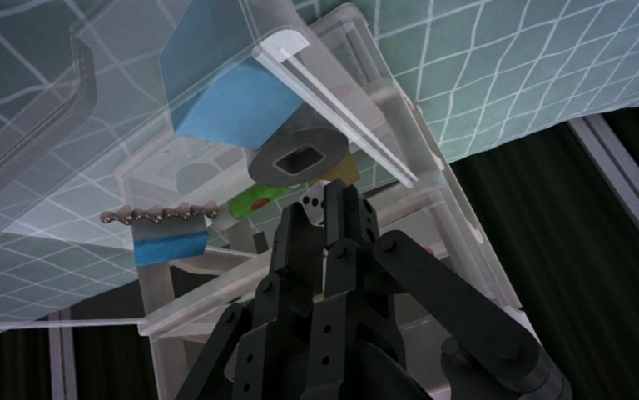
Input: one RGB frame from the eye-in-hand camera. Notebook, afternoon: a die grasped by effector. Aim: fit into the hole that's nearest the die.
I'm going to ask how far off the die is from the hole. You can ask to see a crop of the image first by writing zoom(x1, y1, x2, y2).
zoom(260, 110, 360, 210)
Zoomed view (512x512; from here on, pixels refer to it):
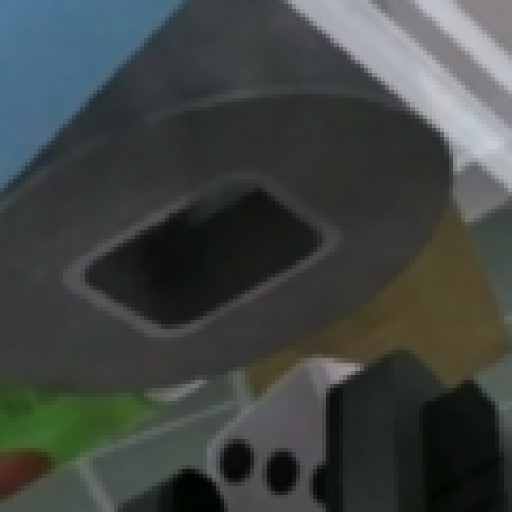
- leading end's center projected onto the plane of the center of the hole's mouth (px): [244, 241]
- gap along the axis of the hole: 17.8 mm
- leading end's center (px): [303, 406]
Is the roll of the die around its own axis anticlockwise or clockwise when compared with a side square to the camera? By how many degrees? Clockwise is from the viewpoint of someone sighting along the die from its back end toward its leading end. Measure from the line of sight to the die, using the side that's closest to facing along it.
31 degrees anticlockwise
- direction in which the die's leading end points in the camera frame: [-0.40, -0.82, 0.42]
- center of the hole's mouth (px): [205, 258]
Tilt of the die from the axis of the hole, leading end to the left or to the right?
left
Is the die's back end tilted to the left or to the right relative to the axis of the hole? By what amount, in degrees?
6 degrees right
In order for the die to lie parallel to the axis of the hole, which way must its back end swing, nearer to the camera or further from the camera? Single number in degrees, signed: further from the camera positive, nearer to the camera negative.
1
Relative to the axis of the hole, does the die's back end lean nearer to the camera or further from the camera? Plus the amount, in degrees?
1 degree nearer
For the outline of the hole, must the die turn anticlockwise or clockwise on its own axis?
clockwise
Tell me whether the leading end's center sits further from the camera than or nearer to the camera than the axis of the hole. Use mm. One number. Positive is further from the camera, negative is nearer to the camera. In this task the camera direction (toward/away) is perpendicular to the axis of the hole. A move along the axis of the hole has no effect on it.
-0.5
